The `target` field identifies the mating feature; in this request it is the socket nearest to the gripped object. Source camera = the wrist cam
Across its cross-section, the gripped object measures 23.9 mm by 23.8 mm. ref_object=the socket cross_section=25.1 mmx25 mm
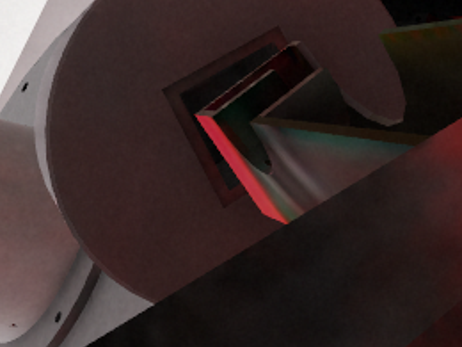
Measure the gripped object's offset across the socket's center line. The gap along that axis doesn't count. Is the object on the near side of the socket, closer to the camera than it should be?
Yes

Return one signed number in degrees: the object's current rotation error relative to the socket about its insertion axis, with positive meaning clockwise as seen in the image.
-7.0

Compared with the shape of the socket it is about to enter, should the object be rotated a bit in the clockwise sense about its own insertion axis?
Yes

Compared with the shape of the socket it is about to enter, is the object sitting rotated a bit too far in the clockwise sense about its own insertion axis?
No

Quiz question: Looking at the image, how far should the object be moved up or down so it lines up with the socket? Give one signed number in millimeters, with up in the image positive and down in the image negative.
+1.9 mm
